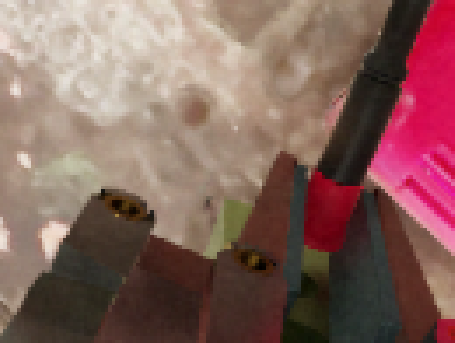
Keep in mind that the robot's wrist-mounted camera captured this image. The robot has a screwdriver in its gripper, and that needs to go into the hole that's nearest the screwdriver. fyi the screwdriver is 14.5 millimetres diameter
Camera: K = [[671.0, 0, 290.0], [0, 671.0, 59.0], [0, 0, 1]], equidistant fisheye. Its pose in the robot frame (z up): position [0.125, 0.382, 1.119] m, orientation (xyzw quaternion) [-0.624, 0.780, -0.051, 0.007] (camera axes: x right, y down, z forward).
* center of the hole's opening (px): (287, 278)
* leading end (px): (312, 237)
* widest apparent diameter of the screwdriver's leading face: 64 px
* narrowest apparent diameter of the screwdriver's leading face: 22 px
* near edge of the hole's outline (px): (281, 292)
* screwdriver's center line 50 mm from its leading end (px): (399, 32)
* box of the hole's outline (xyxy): [254, 260, 319, 297]
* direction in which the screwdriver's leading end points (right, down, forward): [-0.37, 0.92, 0.12]
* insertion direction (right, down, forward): [-0.35, 0.93, 0.13]
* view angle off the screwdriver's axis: 70 degrees
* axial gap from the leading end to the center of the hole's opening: 10.8 mm
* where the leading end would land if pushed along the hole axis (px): (295, 276)

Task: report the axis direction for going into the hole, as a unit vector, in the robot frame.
[-0.82, 0.53, -0.23]

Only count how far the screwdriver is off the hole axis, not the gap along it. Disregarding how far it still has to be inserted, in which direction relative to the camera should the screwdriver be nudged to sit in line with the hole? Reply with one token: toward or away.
toward

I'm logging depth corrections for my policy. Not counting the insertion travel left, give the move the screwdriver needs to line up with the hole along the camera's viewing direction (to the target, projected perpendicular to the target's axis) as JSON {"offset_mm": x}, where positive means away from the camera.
{"offset_mm": -3.0}

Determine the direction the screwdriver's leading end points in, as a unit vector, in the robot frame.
[-0.81, 0.55, -0.22]

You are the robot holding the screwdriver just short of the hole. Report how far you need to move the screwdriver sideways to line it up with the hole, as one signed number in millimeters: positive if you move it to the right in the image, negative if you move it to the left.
-1.6 mm

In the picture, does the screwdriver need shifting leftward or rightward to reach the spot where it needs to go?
It needs shifting leftward.
